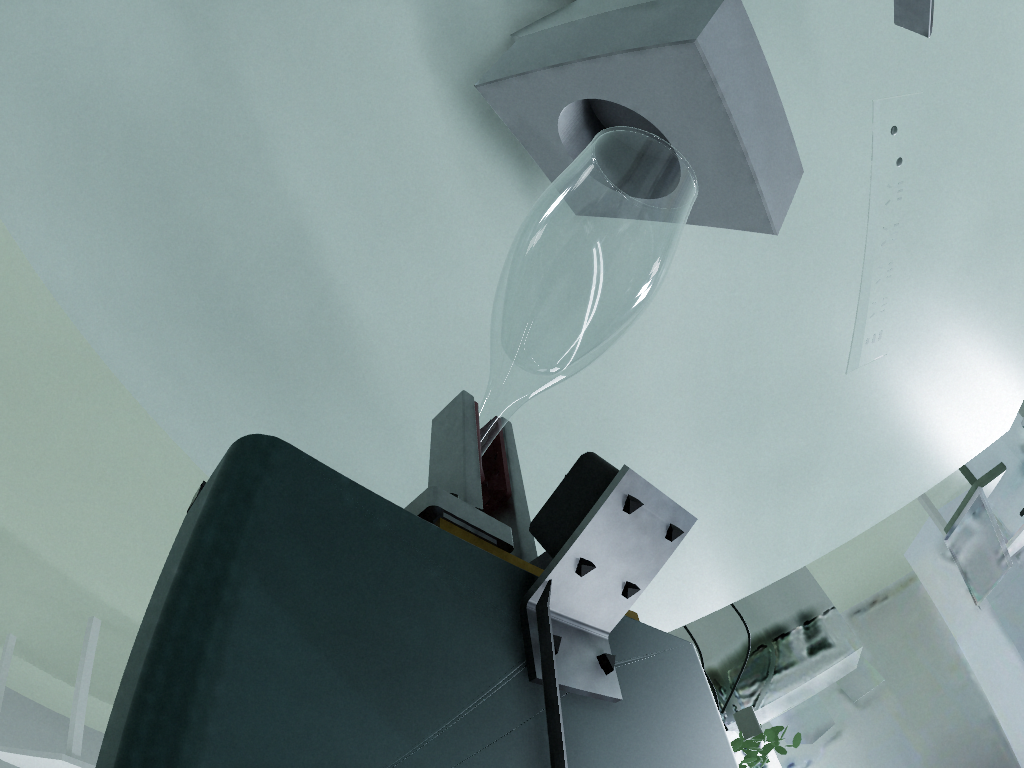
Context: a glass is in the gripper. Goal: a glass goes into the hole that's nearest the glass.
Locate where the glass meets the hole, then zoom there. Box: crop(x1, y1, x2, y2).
crop(460, 40, 890, 470)
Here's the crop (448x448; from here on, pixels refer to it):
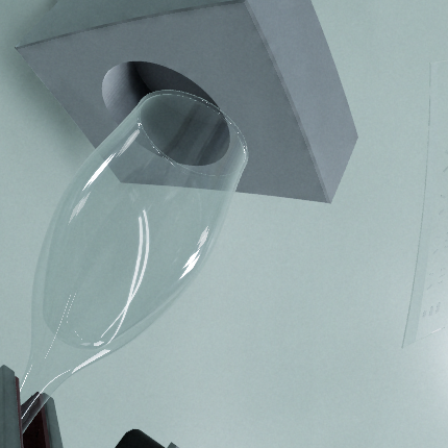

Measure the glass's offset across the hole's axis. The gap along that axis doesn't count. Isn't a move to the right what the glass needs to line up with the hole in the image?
No

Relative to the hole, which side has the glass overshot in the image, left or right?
Right

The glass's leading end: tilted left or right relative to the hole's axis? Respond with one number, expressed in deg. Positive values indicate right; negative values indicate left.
0

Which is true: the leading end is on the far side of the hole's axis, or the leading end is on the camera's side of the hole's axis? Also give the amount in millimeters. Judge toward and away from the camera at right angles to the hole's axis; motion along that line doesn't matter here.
Camera's side, 8.3 mm

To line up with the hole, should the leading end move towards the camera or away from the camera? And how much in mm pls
Away, 8.3 mm
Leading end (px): [191, 135]
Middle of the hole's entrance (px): [164, 116]
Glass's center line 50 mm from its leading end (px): [133, 229]
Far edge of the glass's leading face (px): [172, 161]
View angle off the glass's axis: 54°
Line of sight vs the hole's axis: 54°
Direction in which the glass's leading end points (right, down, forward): [0.52, -0.84, 0.16]
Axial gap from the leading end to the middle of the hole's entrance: 6.4 mm
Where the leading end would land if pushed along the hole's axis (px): [198, 124]
